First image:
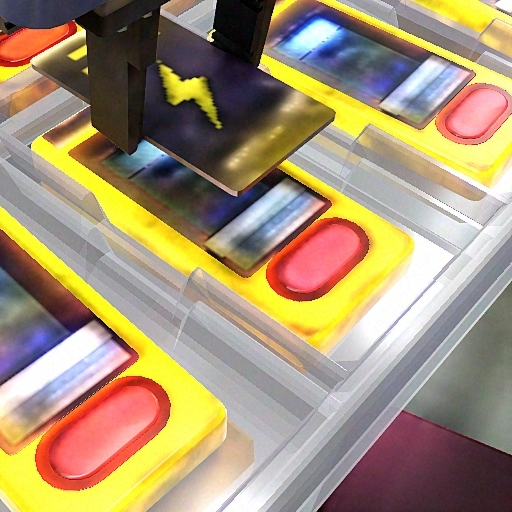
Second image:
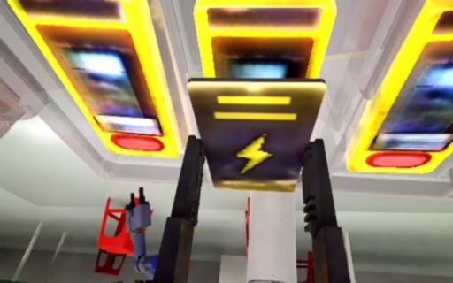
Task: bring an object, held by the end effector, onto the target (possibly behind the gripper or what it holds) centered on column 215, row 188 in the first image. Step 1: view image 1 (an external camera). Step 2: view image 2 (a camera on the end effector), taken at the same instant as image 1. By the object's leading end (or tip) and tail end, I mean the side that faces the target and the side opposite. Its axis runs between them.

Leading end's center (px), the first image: [180, 91]
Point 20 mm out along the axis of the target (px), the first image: [215, 144]
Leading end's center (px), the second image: [253, 148]
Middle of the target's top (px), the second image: [257, 112]
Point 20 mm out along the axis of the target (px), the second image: [256, 140]
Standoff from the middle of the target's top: 34.3 mm
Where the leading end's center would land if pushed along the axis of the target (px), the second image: [256, 95]
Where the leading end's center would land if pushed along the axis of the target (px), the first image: [183, 170]
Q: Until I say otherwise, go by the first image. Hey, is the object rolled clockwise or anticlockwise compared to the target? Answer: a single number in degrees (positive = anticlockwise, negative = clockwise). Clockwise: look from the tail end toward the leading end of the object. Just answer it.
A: 1
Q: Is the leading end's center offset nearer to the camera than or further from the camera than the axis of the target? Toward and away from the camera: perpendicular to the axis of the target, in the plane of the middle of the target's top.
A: Further
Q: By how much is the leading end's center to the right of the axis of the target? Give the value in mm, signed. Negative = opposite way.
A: -10.9
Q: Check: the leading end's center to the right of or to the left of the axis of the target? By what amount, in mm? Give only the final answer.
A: 10.9 mm left
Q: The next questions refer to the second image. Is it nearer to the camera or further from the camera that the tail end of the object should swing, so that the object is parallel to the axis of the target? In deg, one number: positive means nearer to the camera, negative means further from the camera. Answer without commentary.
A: 0
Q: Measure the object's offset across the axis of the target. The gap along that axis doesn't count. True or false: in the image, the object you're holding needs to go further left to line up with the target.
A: False
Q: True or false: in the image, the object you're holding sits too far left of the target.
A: True
